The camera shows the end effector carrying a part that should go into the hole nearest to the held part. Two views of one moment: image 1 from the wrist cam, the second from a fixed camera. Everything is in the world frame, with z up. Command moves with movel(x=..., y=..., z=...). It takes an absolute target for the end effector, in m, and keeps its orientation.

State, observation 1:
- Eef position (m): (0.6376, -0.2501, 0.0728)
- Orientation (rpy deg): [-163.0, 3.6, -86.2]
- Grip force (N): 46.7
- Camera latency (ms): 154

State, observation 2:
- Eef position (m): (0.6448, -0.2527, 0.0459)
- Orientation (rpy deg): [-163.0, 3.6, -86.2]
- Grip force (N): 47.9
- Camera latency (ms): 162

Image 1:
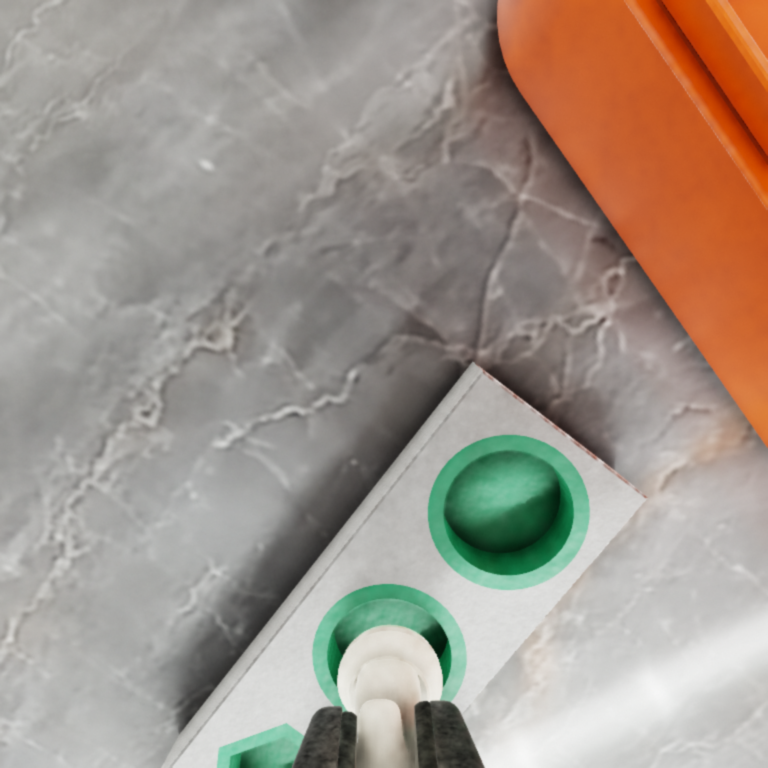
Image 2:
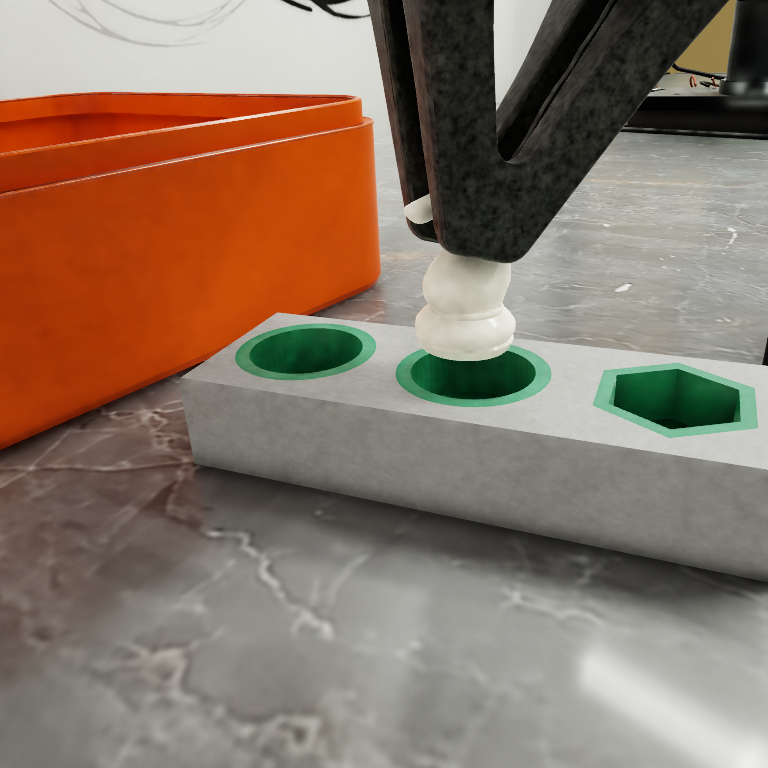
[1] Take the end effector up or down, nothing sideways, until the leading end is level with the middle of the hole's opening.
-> movel(x=0.6448, y=-0.2527, z=0.0403)
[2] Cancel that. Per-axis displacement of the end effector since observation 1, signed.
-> (0.0072, -0.0026, -0.0269)
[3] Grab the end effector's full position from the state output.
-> (0.6448, -0.2527, 0.0459)
